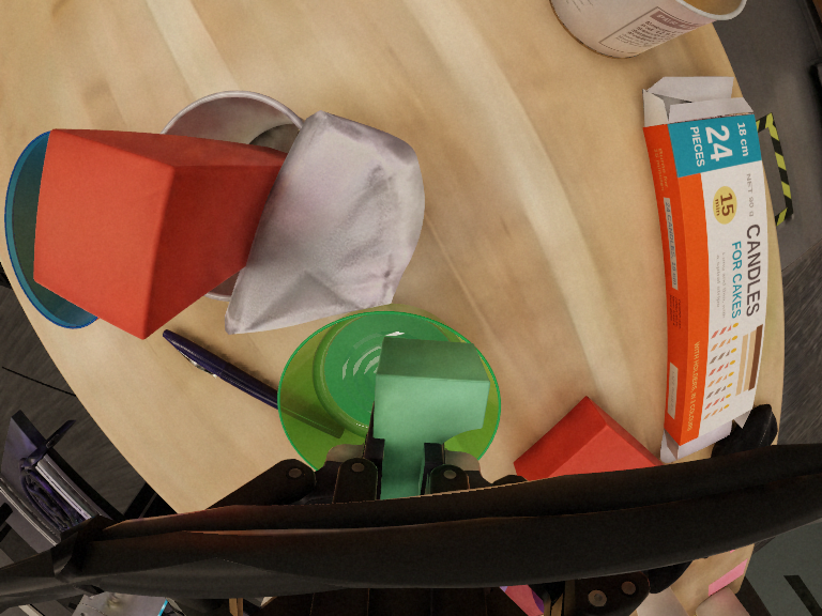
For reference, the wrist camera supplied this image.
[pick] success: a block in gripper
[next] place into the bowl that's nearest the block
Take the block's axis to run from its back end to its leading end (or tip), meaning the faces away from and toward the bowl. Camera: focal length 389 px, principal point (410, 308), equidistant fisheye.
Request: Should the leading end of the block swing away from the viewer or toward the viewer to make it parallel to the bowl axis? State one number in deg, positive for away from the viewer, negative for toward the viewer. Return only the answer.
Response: -4
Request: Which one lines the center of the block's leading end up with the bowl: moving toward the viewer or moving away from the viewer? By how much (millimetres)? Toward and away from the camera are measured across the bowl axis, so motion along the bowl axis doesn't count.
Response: 19.0 mm away
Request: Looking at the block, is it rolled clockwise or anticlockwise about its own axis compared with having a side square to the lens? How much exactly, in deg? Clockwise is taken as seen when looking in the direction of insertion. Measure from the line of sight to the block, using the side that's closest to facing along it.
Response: 7° clockwise
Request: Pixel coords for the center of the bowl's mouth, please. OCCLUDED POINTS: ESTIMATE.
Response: (387, 418)
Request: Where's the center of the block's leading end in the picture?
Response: (421, 417)
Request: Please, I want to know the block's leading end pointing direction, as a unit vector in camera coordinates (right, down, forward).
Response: [0.00, -0.27, 0.96]
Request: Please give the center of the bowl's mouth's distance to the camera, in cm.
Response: 20.6 cm
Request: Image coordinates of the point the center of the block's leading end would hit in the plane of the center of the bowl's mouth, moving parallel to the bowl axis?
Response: (419, 388)
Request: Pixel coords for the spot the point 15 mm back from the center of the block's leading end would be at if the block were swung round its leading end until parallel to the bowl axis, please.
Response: (422, 438)
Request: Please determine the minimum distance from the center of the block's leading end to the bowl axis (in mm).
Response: 24.8
